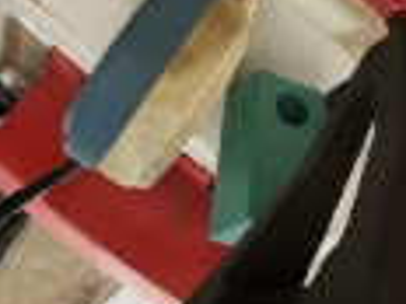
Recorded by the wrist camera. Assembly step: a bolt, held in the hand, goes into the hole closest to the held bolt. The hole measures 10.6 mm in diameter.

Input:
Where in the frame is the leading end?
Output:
(340, 105)

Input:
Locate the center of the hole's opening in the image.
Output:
(291, 109)

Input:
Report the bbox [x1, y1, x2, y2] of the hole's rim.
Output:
[275, 91, 308, 127]

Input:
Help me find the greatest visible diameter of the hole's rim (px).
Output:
39 px

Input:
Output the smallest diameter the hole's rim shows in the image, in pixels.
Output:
29 px

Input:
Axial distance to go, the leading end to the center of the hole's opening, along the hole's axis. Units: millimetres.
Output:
19 mm

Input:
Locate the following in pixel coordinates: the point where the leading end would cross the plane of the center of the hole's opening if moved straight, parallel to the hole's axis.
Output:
(300, 133)

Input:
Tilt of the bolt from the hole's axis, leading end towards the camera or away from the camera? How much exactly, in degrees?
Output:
Can't tell exactly from this view: probably between 2° towards and 33° away. I'd look again from closer, or from another side.

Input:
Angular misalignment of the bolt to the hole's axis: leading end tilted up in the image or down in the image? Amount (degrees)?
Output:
Hard to tell from this view: probably between 25° up and 10° down. A closer look or another angle would help.

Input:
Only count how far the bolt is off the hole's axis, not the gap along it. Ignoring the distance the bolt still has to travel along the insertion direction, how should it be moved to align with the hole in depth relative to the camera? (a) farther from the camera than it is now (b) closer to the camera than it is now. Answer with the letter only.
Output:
a
